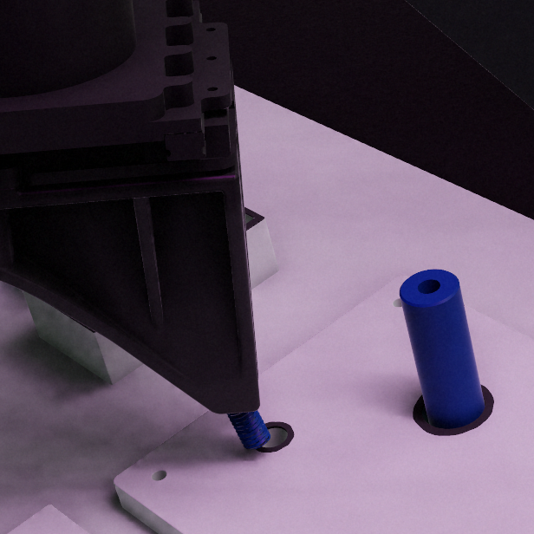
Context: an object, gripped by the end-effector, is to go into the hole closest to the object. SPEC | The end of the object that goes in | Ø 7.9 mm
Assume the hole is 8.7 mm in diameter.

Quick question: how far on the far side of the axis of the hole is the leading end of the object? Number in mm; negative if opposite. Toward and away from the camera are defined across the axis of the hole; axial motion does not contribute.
-4.9
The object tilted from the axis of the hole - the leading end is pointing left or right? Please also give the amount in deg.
right, 10 degrees
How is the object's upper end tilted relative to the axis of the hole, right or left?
left
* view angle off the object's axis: 61 degrees
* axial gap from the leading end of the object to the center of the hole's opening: 4.0 mm
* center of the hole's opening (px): [271, 436]
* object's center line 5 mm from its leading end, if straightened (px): [253, 427]
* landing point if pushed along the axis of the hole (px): [260, 452]
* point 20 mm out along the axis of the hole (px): [255, 381]
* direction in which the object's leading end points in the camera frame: [0.41, 0.80, 0.44]
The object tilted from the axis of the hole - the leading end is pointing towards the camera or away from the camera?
towards
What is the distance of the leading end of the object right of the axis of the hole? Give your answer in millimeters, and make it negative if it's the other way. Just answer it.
-4.1
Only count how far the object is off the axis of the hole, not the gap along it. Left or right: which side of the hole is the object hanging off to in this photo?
left
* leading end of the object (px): [257, 441]
